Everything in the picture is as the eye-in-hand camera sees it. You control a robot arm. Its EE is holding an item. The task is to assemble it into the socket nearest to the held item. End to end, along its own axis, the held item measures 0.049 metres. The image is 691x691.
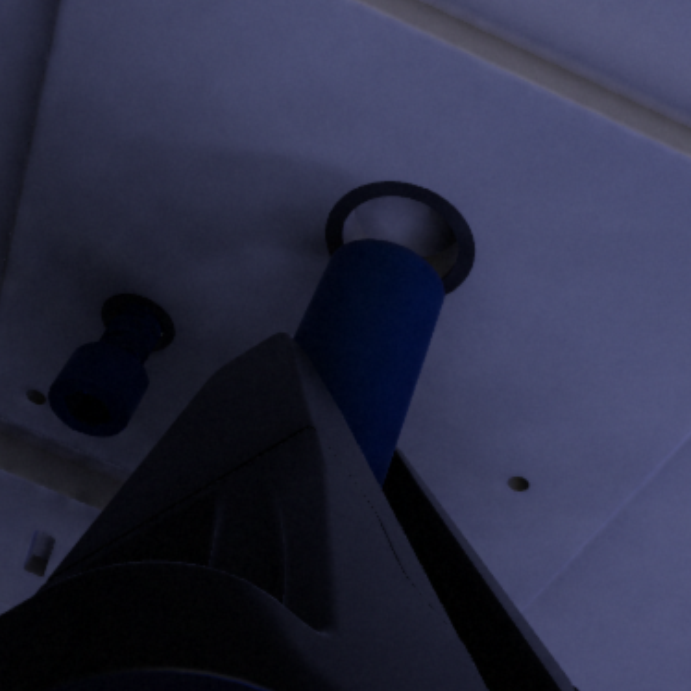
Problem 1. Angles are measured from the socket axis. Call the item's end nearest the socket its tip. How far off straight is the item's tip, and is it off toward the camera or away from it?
8°, toward the camera

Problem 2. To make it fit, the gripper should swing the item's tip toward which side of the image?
Left

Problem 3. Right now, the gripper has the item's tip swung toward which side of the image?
Right

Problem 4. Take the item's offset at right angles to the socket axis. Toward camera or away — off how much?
3.2 mm toward the camera.
